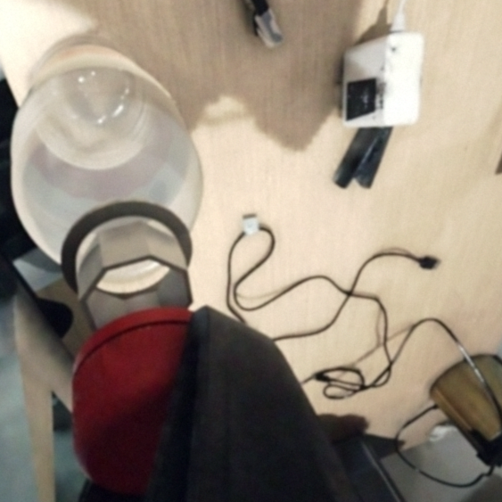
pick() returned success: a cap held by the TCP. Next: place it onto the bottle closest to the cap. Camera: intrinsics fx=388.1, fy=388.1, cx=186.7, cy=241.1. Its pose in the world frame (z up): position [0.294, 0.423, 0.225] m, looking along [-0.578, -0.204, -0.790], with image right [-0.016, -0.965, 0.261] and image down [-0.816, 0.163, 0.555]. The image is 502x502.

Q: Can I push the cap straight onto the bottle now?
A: No. Tilt the cap's rear end 2.4 degrees to the right and 2.2 degrees away from the viewer, pivoting on its leading end. Shift the cap 3.9 mm toward the viewer. Then guide it straight on.

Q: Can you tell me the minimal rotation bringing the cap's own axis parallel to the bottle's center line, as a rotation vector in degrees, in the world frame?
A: [3, -2, 0]

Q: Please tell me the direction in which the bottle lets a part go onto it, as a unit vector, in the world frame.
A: [0.00, 0.00, -1.00]

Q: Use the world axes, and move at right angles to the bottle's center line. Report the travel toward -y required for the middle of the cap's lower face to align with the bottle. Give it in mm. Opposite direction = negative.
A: -0.2

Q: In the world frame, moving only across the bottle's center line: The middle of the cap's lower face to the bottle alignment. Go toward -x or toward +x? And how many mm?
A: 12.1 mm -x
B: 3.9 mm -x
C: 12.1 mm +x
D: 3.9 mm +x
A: D
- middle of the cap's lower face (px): x=154, y=366
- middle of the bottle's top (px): x=139, y=302
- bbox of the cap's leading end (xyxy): [72, 306, 229, 415]
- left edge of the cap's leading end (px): x=75, y=386
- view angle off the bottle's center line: 43.8 degrees
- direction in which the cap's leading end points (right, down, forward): [-0.22, -0.53, 0.82]
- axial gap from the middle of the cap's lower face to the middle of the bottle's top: 14.6 mm
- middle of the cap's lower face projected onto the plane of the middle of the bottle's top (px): x=142, y=314
